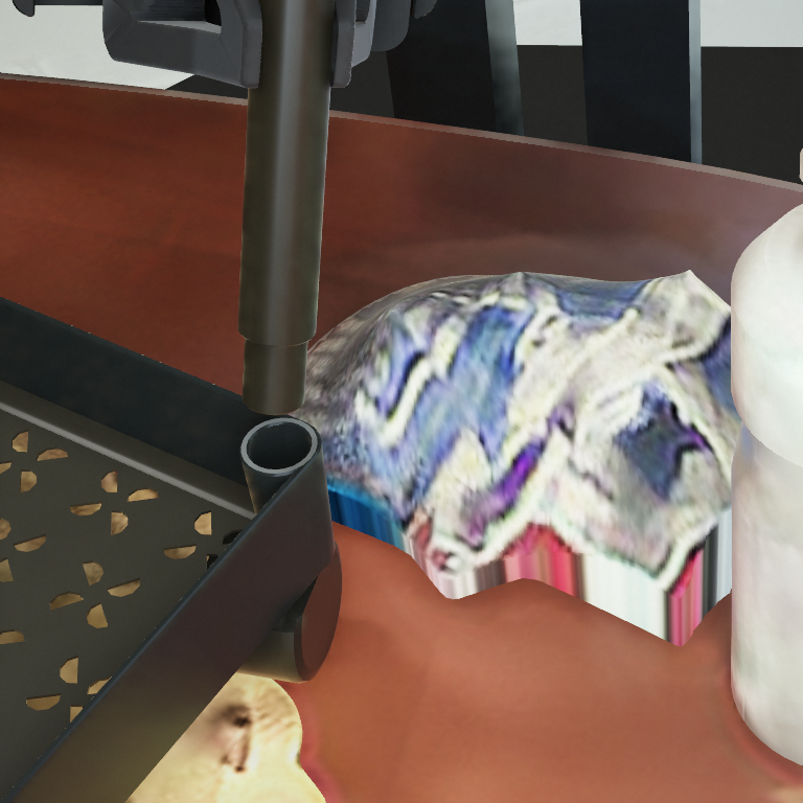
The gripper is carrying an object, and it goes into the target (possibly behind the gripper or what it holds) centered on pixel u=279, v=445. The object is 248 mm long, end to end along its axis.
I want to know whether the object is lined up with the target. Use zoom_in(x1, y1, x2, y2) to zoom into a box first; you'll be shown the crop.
zoom_in(70, 210, 370, 510)
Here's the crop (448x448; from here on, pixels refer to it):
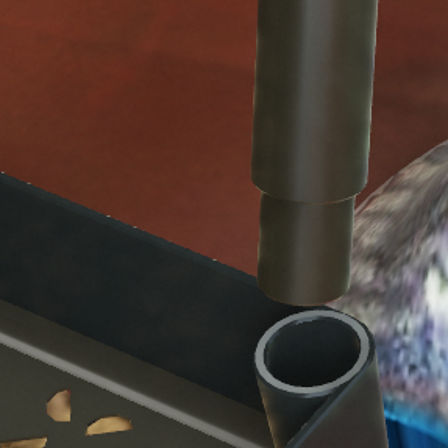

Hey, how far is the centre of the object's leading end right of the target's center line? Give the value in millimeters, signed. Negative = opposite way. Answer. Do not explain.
1

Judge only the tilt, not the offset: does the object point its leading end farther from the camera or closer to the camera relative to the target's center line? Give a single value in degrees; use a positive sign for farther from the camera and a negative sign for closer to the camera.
-17

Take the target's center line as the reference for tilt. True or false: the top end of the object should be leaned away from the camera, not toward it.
False

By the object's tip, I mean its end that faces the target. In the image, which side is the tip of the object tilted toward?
Left

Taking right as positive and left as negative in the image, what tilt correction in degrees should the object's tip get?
13°
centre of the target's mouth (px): (312, 351)
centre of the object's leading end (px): (303, 286)
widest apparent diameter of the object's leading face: 93 px
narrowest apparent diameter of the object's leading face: 41 px
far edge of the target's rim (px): (305, 318)
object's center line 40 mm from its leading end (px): (316, 32)
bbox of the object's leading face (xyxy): [256, 266, 349, 307]
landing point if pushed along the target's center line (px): (315, 350)
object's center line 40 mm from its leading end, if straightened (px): (262, 81)
